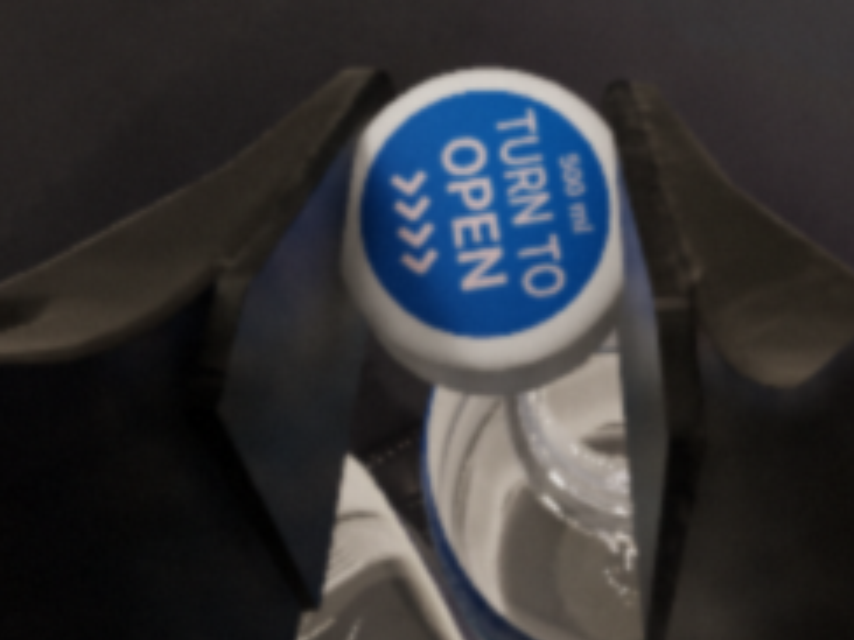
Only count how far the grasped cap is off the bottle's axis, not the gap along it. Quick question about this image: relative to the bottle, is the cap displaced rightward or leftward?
It's displaced leftward.

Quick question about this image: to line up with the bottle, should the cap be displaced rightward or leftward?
It should be displaced rightward.

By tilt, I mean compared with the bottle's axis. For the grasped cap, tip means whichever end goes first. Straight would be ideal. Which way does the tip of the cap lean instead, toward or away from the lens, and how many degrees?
Away from the lens, 6.7°

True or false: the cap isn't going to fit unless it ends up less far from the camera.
True

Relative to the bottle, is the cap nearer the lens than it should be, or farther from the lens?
Farther

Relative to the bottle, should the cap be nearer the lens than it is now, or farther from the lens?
Nearer
